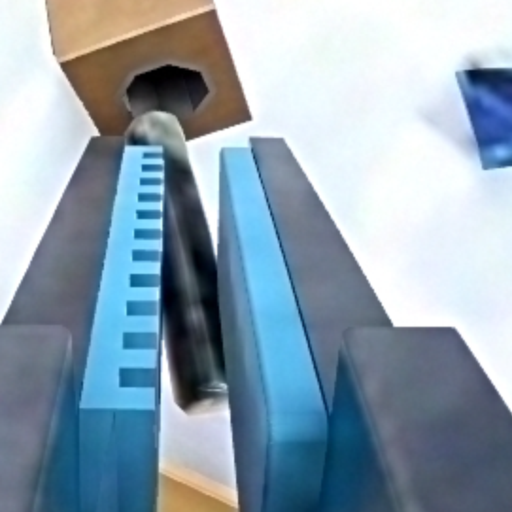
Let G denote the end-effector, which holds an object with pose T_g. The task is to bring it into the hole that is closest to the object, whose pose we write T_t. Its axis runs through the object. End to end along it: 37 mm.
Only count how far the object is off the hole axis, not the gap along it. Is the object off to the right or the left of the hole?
It's off to the left.

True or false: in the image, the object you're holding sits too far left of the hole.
True

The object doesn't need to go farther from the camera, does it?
No, it doesn't.
